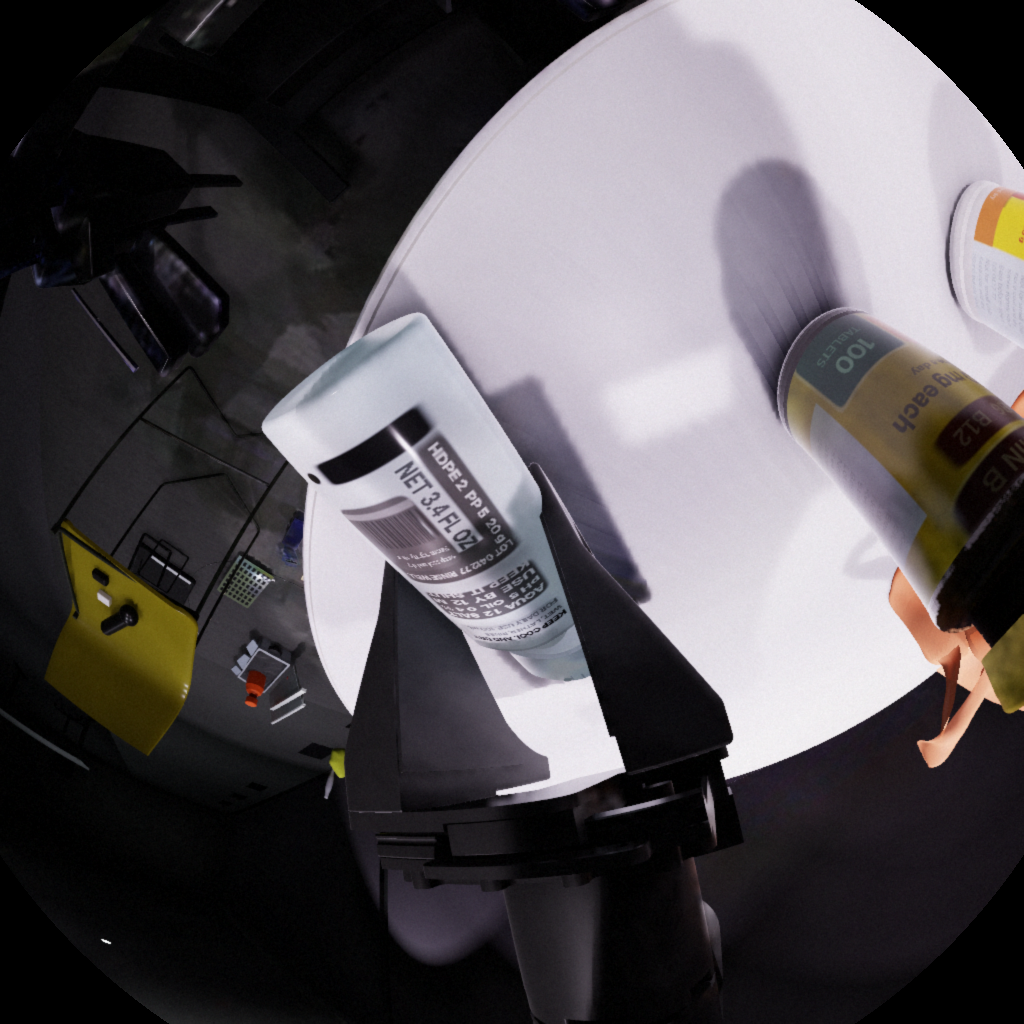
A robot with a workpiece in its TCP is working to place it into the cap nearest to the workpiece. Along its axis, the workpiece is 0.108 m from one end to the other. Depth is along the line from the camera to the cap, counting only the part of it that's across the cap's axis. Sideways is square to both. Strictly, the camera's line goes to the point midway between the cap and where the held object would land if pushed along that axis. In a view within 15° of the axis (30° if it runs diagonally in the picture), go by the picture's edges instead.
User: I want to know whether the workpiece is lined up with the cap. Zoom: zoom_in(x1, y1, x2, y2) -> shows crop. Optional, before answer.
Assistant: zoom_in(450, 480, 660, 690)
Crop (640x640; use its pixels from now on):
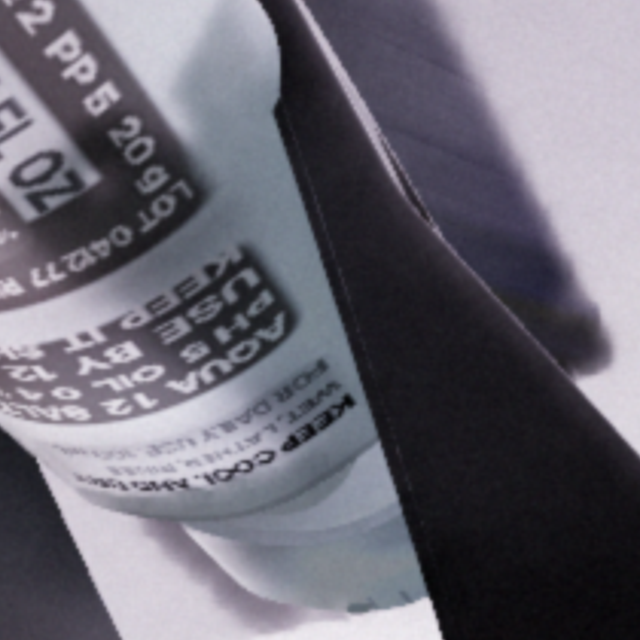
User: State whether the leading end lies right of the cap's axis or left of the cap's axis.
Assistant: Left
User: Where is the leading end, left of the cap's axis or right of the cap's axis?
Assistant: Left
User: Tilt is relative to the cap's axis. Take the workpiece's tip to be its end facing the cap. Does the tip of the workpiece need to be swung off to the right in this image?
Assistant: No.
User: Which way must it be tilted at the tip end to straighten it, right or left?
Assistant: left
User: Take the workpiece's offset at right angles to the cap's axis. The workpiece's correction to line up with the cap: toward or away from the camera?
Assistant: Away
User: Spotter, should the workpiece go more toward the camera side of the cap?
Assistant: No
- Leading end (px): [291, 445]
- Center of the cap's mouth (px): [331, 429]
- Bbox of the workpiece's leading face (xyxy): [221, 377, 363, 515]
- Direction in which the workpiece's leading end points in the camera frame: [0.45, 0.64, 0.62]
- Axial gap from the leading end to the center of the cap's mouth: 4.9 mm
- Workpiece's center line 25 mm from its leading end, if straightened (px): [199, 327]
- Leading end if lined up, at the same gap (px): [316, 409]
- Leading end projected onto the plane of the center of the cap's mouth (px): [306, 464]
